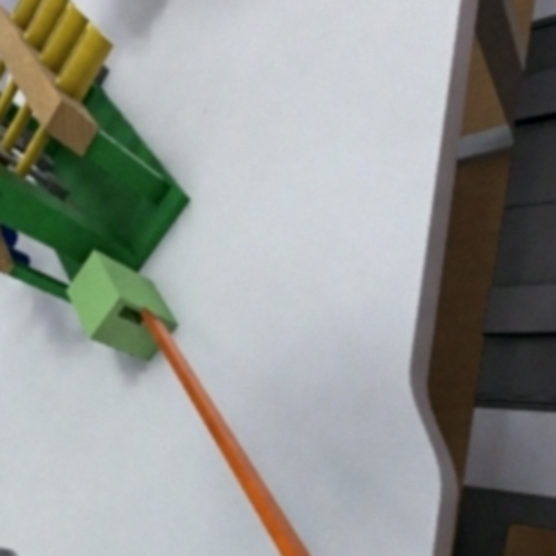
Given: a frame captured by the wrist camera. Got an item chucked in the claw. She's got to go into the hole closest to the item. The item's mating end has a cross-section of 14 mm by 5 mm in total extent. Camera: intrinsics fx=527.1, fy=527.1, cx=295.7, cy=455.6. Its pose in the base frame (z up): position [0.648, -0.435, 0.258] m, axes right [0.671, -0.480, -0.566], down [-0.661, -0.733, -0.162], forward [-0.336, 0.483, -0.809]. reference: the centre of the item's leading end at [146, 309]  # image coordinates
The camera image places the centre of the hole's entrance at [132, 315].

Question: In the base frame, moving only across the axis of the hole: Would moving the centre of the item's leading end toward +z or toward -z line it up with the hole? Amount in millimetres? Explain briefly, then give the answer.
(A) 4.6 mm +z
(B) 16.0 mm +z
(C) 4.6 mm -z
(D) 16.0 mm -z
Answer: Move to the right ≈ -10.2 mm, along [0.86, 0.00, -0.51]
Move away from the viewer ≈ 0.7 mm, along [-0.51, 0.00, -0.86]
z: -10.2 × -0.51 + 0.7 × -0.86 = 4.6 mm
=> A
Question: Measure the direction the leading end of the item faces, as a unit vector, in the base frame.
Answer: [-0.13, 0.97, -0.20]
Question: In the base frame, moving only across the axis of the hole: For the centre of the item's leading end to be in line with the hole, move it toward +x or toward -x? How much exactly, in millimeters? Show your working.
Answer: Move to the right ≈ -10.2 mm, along [0.86, 0.00, -0.51]
Move away from the viewer ≈ 0.7 mm, along [-0.51, 0.00, -0.86]
x: -10.2 × 0.86 + 0.7 × -0.51 = -9.1 mm
=> -x, 9.1 mm
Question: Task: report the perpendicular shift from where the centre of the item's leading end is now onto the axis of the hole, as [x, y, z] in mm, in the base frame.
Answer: [-9.1, 0.0, 4.6]
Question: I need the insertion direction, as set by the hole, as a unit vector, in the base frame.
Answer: [0.00, 1.00, 0.00]
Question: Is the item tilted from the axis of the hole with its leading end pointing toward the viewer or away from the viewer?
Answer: away
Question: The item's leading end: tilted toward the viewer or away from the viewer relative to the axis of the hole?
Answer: away
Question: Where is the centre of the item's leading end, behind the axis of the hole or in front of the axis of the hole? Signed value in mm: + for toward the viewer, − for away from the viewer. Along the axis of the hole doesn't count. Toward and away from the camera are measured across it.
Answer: 0.7
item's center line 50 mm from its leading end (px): [166, 342]
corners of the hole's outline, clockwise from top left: [124, 304], [146, 315], [139, 325], [116, 315]
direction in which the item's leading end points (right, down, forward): [-0.44, -0.60, 0.67]
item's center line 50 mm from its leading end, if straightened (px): [173, 357]
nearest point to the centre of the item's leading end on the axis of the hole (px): [132, 316]
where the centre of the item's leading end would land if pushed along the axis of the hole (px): [145, 307]
